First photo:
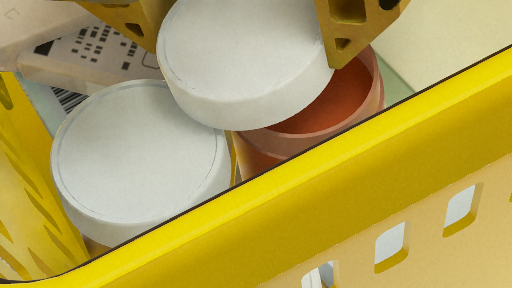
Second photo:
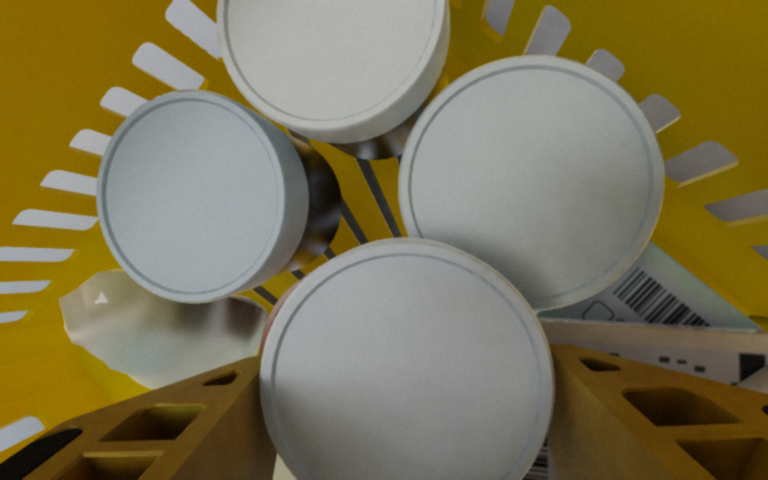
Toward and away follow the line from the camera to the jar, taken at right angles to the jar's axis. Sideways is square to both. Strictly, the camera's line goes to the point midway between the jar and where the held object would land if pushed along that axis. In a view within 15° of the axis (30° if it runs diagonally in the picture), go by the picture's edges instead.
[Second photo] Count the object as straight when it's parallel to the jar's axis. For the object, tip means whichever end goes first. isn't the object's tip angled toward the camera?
no

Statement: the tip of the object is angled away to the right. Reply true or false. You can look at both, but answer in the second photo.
false

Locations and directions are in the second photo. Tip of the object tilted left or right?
Left

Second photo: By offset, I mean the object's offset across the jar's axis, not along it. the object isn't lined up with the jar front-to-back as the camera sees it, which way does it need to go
back, away from the camera

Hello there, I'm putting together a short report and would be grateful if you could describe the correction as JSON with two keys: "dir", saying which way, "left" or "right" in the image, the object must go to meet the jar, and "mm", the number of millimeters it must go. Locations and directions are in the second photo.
{"dir": "left", "mm": 9.9}

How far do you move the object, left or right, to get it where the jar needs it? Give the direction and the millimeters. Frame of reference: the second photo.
9.9 mm left
